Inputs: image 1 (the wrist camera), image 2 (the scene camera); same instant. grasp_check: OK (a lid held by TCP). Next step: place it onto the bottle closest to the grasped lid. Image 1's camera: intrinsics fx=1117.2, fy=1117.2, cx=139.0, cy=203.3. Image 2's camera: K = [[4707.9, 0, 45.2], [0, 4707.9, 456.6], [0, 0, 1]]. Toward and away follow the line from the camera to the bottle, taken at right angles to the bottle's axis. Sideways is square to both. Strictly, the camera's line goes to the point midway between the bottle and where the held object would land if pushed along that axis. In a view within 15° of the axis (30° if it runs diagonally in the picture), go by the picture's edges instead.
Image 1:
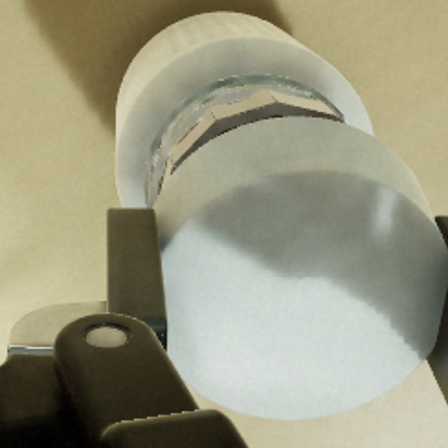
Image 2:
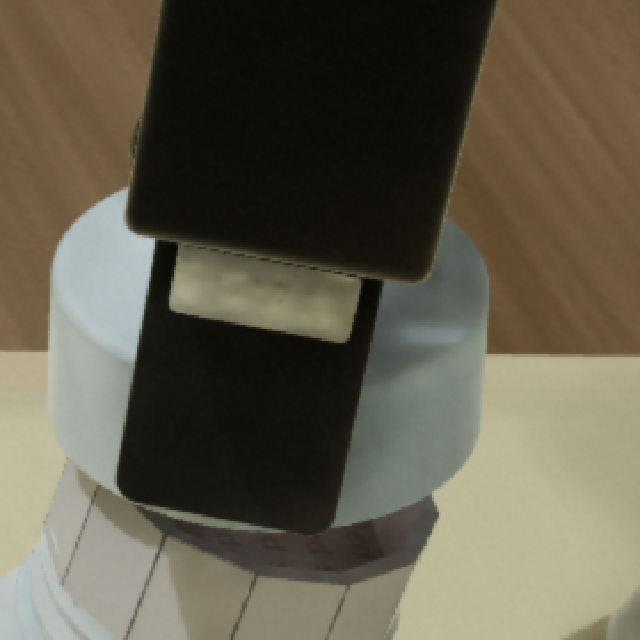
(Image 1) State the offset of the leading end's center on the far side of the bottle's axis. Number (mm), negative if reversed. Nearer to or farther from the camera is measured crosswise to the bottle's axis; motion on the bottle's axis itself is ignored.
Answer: 2.0
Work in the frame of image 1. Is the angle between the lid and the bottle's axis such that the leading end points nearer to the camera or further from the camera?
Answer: Nearer
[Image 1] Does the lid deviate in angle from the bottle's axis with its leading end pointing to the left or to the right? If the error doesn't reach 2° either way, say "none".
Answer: Right
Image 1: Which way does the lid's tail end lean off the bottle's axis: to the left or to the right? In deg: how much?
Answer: Left, 8°
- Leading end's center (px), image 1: (286, 243)
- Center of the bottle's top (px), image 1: (277, 219)
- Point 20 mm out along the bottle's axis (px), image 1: (297, 256)
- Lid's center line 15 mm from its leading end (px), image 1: (299, 298)
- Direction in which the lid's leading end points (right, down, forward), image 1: [-0.01, -0.50, 0.86]
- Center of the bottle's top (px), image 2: (262, 465)
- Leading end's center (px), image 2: (263, 410)
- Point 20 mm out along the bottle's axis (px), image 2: (322, 310)
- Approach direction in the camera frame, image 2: [-0.28, 0.78, 0.56]
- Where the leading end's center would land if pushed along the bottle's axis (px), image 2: (243, 462)
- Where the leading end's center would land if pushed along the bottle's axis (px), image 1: (280, 231)
